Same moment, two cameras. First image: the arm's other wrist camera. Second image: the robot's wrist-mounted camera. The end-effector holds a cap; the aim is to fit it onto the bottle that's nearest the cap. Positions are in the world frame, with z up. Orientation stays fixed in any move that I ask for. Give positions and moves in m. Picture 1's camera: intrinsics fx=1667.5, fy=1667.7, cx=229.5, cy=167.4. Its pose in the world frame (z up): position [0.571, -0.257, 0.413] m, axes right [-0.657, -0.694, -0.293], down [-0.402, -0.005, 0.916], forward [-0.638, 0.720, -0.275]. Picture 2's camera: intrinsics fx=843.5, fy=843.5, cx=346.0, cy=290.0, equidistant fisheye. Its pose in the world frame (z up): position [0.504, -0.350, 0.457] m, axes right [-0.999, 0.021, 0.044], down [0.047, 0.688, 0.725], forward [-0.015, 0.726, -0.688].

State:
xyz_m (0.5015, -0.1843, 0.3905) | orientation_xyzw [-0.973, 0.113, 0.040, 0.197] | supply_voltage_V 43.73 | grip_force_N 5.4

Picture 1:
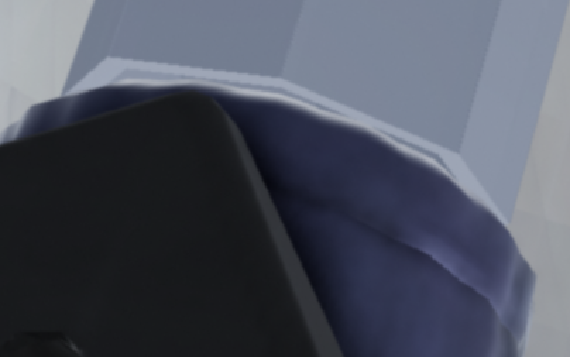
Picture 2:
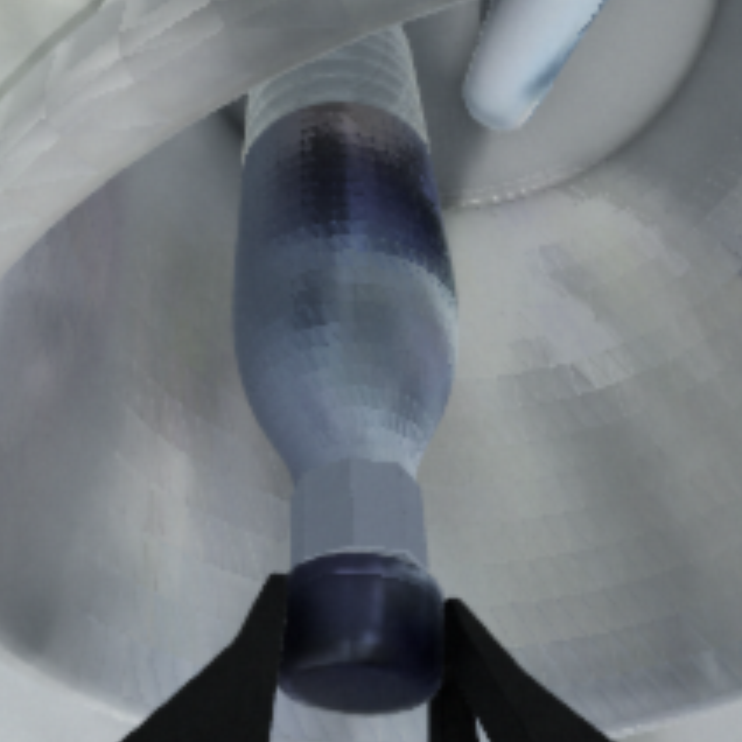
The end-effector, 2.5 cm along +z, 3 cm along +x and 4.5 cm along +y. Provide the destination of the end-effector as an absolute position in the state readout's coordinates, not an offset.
(0.5315, -0.1393, 0.4155)
